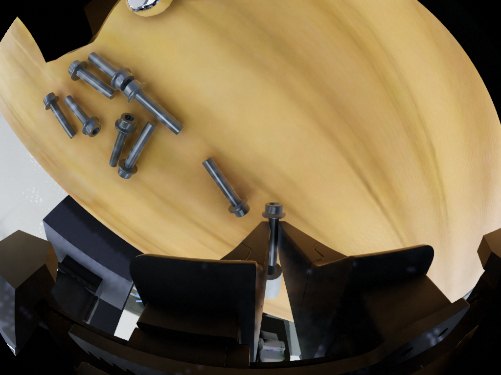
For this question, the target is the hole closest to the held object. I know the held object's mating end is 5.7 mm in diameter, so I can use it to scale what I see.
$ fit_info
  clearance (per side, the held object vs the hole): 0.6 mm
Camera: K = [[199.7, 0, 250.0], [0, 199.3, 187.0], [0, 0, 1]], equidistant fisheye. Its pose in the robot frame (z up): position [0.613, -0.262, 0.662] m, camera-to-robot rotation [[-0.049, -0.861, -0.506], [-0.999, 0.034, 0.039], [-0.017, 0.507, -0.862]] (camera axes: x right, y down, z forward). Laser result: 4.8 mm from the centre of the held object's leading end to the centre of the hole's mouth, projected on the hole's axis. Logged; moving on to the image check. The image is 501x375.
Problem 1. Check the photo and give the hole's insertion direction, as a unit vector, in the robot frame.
[-1.00, 0.00, 0.00]
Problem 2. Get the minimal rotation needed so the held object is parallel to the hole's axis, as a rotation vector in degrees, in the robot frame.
[0, -21, 2]
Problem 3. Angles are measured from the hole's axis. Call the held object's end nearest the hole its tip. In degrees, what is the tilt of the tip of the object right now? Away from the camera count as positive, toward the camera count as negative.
-21°
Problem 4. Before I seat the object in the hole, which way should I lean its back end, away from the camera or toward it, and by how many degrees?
Toward the camera, by 21 degrees.
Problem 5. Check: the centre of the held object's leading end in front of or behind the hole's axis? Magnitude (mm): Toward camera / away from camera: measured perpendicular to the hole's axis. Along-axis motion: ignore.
behind, 1.5 mm
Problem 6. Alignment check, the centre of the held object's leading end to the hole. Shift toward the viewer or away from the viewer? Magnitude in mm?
toward, 1.5 mm
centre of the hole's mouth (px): (270, 270)
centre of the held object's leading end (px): (271, 263)
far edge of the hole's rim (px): (270, 265)
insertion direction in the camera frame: [0.05, 0.86, 0.51]
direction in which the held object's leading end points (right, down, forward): [0.00, 0.99, 0.17]
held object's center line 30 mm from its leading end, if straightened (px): (273, 226)
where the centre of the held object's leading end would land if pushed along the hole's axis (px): (271, 268)
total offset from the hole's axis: 1.7 mm
